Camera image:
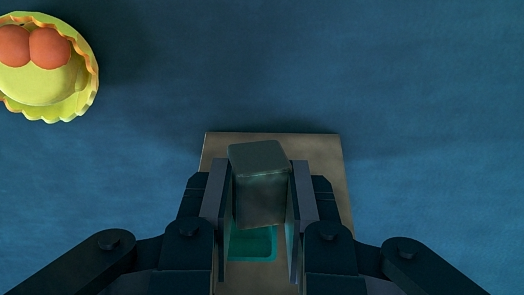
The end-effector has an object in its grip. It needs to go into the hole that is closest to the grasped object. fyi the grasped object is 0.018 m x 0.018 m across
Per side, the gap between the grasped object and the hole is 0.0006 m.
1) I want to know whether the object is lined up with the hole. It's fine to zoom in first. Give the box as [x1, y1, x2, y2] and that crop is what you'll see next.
[170, 140, 320, 290]
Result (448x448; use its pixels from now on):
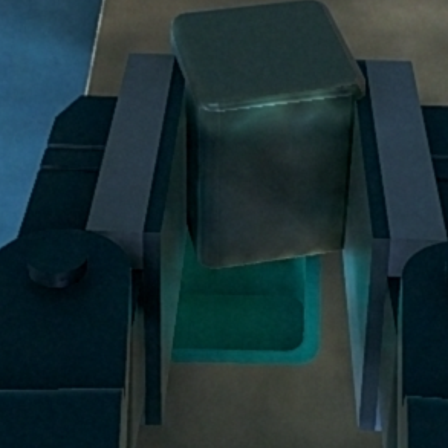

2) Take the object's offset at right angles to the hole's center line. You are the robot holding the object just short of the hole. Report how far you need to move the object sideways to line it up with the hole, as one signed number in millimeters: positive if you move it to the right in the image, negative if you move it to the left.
-4.3 mm

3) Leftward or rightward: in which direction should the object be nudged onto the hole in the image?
Leftward

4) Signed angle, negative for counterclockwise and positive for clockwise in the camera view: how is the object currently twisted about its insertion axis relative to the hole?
-15.4°

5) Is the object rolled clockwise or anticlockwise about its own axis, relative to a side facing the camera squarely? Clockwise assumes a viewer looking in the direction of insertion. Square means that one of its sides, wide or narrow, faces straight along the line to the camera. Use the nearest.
anticlockwise

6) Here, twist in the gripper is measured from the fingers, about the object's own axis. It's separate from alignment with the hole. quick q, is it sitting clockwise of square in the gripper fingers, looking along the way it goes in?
no

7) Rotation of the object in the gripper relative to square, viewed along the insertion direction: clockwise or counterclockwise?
Counterclockwise

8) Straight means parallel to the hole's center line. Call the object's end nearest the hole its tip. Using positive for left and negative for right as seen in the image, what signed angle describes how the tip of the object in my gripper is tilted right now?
1.8°

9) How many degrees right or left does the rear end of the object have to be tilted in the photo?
1.8° left.

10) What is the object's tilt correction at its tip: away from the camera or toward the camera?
The tip needs 7.2° away from the camera.

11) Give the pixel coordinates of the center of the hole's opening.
(226, 284)

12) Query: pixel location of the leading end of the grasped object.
(260, 211)

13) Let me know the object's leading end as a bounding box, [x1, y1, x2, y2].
[169, 153, 357, 275]

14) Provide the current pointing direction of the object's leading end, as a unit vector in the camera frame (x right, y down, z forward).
[-0.03, 0.84, 0.54]

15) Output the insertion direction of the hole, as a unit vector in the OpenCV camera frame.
[0.00, 0.76, 0.65]

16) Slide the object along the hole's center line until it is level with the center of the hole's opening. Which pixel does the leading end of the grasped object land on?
(261, 284)
